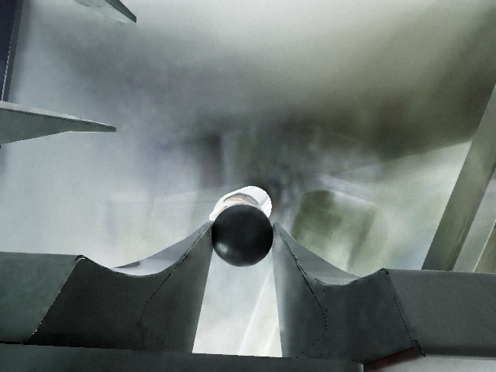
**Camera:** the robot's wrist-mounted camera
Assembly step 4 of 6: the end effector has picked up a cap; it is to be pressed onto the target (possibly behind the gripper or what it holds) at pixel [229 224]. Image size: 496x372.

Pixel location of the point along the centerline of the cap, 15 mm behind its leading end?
(242, 234)

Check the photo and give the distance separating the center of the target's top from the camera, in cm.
16.6 cm

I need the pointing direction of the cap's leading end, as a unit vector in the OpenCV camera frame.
[0.01, 0.02, 1.00]

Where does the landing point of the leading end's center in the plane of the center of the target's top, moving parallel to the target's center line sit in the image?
(244, 228)

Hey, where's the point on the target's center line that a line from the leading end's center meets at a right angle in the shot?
(227, 227)

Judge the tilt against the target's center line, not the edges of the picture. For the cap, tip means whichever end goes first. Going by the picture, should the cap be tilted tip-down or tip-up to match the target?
tip-up

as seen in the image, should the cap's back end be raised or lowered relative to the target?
it should be lowered.

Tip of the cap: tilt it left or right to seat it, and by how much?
Right by 10°

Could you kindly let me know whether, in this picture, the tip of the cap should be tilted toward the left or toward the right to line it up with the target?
The tip should be tilted toward the right.
